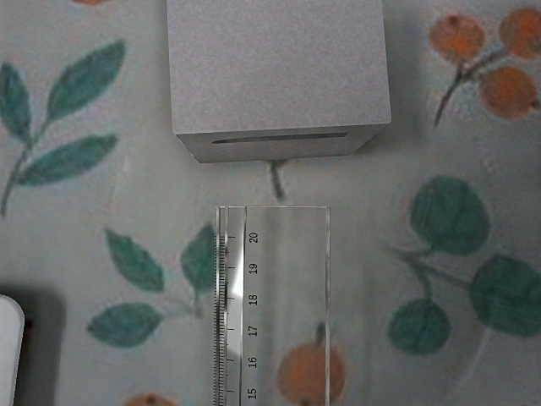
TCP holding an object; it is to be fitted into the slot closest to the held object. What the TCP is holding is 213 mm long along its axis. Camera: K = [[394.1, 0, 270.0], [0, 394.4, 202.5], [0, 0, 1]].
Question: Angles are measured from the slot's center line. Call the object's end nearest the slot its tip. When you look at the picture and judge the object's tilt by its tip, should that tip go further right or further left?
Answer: The tip should go further left.
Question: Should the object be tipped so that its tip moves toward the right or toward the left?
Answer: Its tip should move toward the left.
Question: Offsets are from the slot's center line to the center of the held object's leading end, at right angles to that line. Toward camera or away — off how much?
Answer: 8.0 mm away from the camera.
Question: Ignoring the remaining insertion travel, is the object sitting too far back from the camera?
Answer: Yes.
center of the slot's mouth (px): [280, 137]
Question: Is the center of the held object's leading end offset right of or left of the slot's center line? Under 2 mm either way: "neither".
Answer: left
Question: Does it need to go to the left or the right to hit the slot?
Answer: right
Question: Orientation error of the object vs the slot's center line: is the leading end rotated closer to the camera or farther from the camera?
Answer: closer
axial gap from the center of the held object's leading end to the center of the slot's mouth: 19.8 mm
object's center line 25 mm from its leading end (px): [271, 283]
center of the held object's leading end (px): [271, 205]
